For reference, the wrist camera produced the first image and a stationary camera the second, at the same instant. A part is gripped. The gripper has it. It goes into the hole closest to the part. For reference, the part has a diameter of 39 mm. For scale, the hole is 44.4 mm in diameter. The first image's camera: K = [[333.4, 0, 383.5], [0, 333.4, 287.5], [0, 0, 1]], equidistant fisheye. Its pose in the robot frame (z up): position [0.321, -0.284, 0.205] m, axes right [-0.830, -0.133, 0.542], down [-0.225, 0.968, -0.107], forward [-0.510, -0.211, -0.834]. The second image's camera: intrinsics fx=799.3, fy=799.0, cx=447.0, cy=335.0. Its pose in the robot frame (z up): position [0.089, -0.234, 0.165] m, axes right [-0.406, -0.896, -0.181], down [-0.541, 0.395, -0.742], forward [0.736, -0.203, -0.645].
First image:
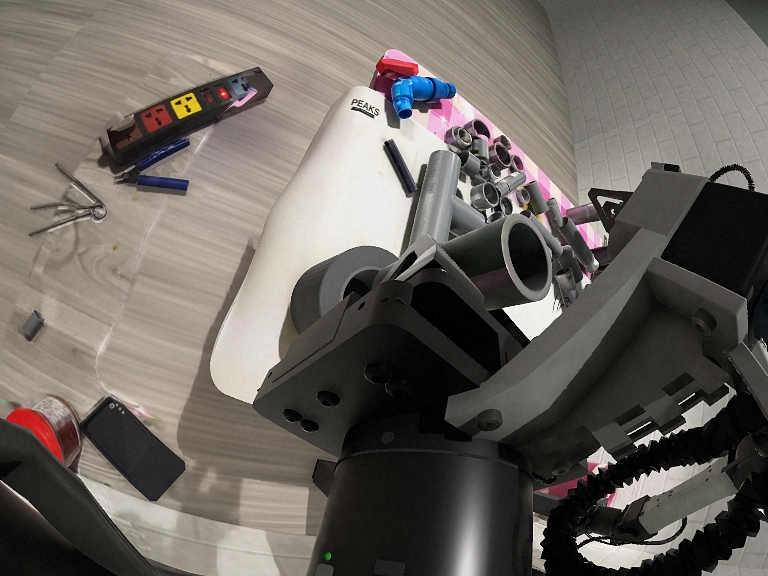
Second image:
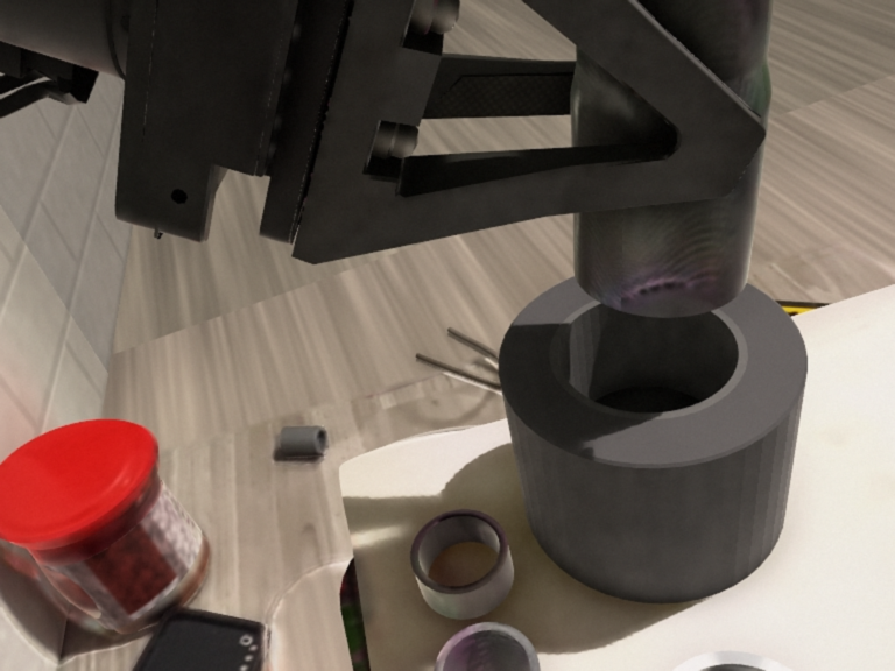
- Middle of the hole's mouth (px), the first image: [373, 303]
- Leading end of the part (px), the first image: [400, 296]
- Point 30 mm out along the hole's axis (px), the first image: [401, 299]
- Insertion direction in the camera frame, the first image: [-0.54, 0.11, 0.83]
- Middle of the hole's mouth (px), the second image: [645, 349]
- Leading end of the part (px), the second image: [658, 268]
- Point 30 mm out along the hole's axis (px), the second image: [642, 253]
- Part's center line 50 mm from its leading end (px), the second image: [669, 52]
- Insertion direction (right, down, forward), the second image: [0.18, 0.74, 0.65]
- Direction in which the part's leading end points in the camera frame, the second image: [0.12, 0.79, 0.61]
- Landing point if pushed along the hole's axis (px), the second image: [659, 349]
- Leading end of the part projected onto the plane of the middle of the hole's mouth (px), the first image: [377, 299]
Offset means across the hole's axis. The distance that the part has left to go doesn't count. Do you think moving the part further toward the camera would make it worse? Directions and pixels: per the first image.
No
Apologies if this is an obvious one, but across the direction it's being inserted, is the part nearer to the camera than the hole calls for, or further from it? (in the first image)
further
